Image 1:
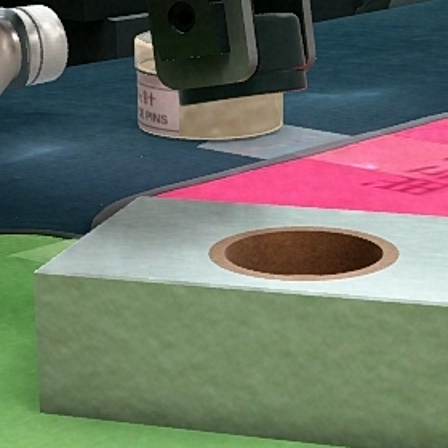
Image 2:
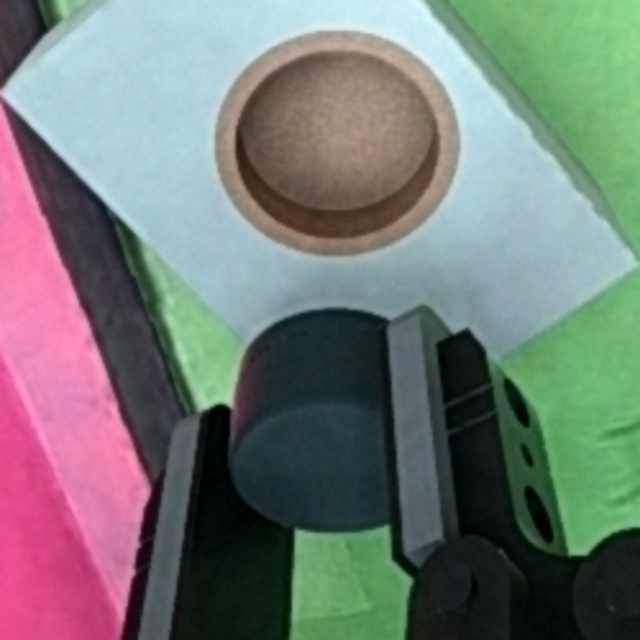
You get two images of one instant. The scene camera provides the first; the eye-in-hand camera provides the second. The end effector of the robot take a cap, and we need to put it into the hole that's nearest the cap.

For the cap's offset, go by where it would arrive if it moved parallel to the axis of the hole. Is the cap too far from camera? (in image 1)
Yes
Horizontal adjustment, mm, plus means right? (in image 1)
13.3 mm
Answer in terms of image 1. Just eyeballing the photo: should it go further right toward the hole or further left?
It should go further right.
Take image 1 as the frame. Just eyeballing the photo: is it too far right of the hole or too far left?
It's too far left.
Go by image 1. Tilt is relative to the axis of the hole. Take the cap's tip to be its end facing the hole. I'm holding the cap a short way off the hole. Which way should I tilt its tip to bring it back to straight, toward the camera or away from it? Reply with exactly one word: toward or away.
away
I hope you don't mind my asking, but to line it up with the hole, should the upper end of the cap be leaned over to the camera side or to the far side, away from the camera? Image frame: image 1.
Camera side
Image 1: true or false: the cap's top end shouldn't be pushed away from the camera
true
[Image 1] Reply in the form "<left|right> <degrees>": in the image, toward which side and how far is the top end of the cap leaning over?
left 7
